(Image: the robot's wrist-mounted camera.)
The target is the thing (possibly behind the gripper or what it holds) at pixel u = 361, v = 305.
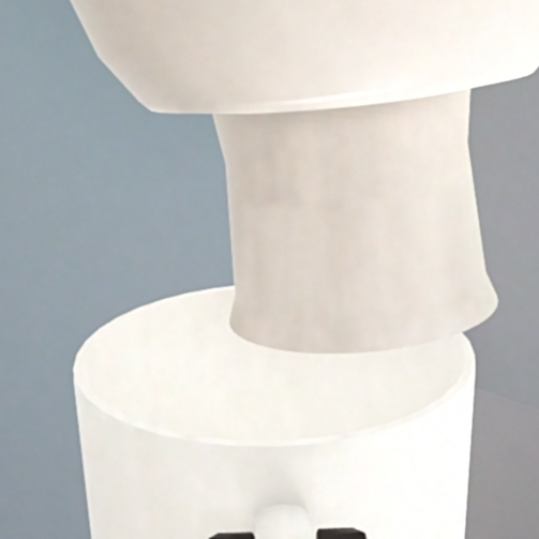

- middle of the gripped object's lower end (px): (274, 347)
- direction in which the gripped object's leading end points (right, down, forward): [-0.02, -1.00, -0.05]
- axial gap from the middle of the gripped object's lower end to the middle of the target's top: 7 mm
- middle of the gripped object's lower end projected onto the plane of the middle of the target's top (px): (270, 316)
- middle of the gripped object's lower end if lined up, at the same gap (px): (364, 337)
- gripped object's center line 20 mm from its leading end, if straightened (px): (283, 433)
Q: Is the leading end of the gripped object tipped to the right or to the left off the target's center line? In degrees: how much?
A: 5° right
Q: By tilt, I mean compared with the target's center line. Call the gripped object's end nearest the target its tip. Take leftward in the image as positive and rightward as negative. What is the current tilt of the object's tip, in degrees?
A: -5°
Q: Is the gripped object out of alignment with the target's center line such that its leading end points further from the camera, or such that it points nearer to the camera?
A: nearer
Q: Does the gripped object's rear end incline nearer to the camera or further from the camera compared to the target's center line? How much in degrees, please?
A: 3° further
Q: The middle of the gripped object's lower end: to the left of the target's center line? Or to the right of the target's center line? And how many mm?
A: 21 mm left
